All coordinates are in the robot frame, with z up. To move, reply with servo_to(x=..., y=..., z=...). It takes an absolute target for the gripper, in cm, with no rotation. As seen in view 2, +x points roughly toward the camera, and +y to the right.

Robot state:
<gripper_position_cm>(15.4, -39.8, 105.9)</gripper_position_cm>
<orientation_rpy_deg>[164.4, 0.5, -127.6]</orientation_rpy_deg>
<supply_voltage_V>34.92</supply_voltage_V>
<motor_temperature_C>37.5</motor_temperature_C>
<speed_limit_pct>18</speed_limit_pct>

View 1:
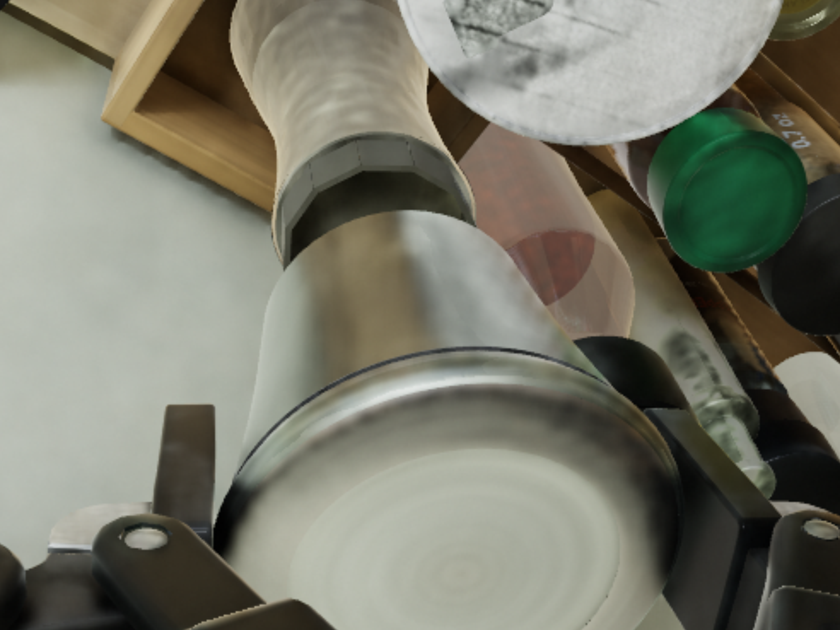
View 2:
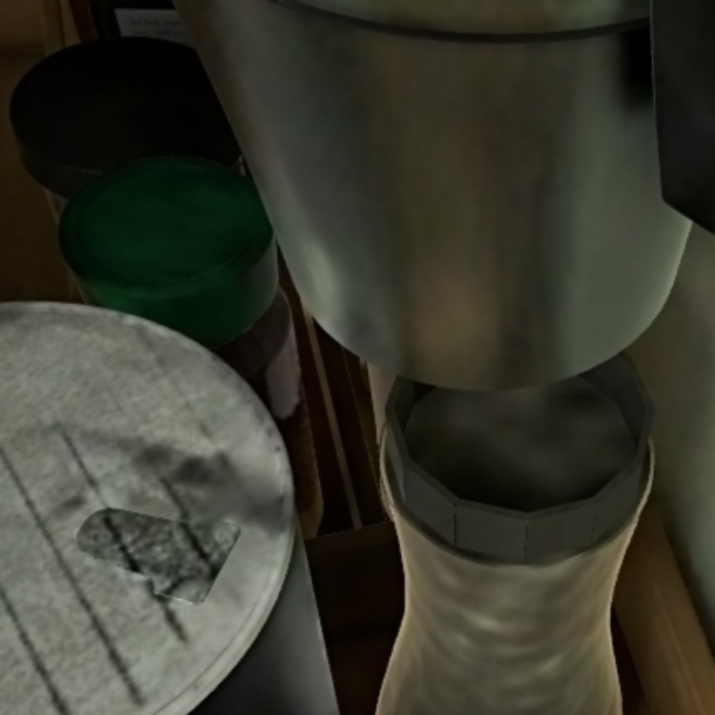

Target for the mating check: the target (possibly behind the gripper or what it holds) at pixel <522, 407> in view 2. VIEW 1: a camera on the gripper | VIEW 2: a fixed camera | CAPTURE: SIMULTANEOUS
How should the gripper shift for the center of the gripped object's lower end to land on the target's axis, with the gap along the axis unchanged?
servo_to(x=14.1, y=-39.3, z=105.9)
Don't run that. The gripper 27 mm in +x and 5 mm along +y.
servo_to(x=18.1, y=-39.3, z=105.9)
